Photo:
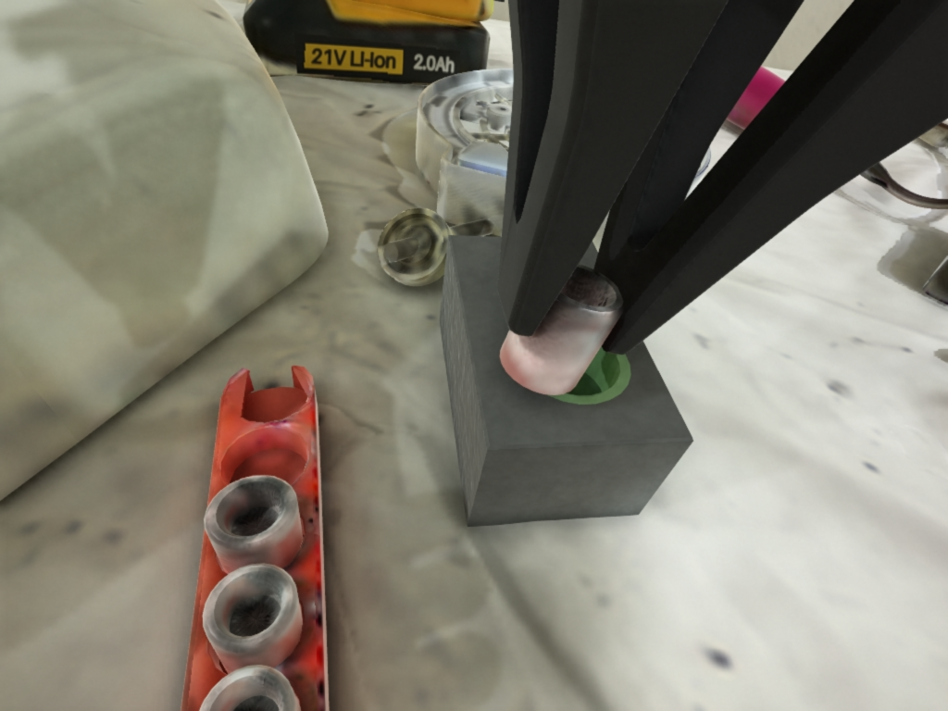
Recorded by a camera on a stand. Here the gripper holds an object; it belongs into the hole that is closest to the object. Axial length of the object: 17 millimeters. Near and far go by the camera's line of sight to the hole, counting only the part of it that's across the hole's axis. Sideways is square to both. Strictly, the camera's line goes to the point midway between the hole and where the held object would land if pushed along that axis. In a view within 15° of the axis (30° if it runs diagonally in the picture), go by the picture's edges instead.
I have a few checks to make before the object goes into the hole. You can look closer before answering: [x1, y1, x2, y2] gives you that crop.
[360, 260, 720, 620]
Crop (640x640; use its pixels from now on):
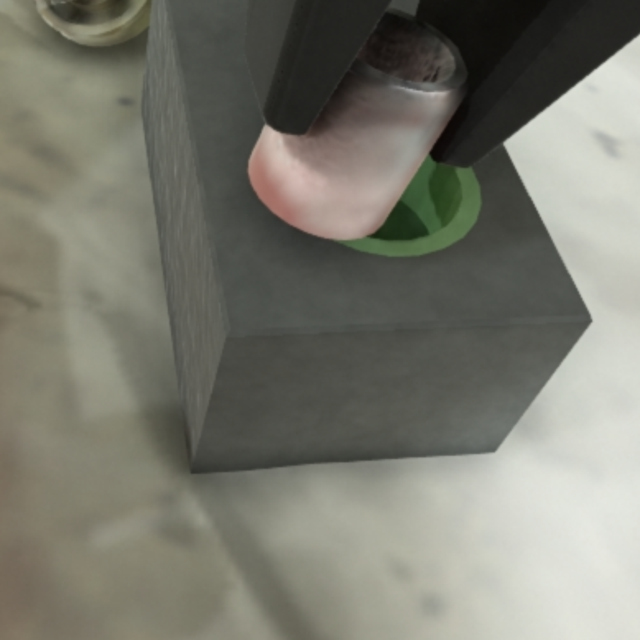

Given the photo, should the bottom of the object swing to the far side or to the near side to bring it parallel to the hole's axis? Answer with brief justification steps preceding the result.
Bottom at [318, 186]
10 mm back along its center line: [360, 105]
If it were straight, that would be at [343, 107]
The difference has a component of 8.8 px to the far side
At about 7.31 px/mm, that's 8.8 / 7.31 = 1.2 mm
Its top leans asin(1.2 / 10) = 7° that way, so its bottom points to the near side
So: Far side

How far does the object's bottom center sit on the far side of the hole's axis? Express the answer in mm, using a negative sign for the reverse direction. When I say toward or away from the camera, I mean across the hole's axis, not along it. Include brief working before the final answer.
Bottom at [318, 186], hole at [377, 176]
Gap along the axis ≈ 6.7 mm
Pushed straight in, it lands at [303, 231]
Its miss has a component of 76.6 px to the near side
Scale that way ≈ 6.85 px/mm
Offset = 76.6 / 6.85 = 11.2 mm
So: -11.2

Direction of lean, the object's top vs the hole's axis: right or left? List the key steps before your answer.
Bottom at [318, 186]
10 mm back along its center line: [360, 105]
If it were straight, that would be at [343, 107]
The difference has a component of 15.5 px right
At about 11.59 px/mm, that's 15.5 / 11.59 = 1.3 mm
Its top leans asin(1.3 / 10) = 7° that way, so its bottom points left
So: Right

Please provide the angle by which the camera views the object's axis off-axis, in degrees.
53°

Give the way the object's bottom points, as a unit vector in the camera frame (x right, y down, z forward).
[-0.29, 0.72, 0.63]
